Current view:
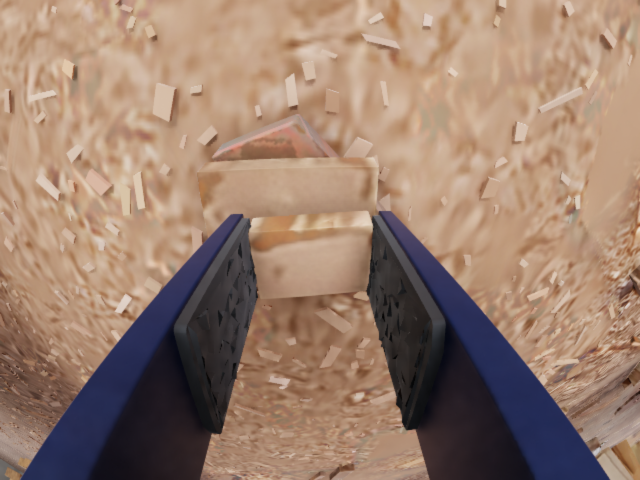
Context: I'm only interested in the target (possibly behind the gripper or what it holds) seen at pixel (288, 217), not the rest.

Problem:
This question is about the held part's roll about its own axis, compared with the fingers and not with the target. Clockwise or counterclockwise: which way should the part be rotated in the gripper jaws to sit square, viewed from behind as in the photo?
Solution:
Clockwise
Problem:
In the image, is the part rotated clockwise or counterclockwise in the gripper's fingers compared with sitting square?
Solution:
counterclockwise
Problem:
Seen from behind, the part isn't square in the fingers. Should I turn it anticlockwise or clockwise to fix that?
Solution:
clockwise
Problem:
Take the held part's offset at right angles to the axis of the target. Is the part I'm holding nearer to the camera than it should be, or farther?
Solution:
It's farther than it should be.
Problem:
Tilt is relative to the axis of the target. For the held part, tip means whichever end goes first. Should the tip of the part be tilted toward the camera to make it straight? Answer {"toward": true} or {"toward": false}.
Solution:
{"toward": true}
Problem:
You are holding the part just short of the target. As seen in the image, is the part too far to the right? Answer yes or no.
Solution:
Yes
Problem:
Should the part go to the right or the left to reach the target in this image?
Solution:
The left
